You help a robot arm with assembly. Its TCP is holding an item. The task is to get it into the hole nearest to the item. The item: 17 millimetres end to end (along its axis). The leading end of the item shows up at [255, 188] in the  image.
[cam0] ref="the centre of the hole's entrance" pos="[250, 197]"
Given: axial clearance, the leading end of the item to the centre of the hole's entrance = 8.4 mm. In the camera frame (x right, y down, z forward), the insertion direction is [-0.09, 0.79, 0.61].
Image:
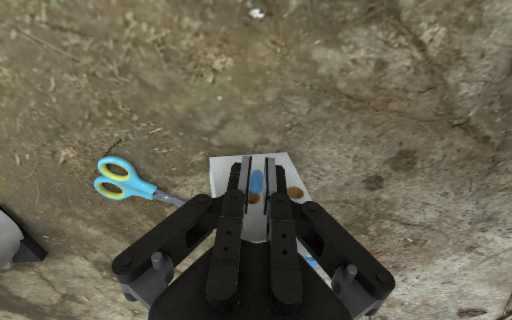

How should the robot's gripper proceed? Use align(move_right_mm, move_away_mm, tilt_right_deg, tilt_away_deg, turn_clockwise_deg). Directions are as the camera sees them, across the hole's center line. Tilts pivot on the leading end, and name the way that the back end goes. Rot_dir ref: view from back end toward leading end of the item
align(-3.1, -2.0, 1, 5, 0)
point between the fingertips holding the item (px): [257, 172]
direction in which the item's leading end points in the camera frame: [-0.07, 0.74, 0.67]
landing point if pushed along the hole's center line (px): [254, 196]
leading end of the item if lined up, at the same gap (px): [251, 189]
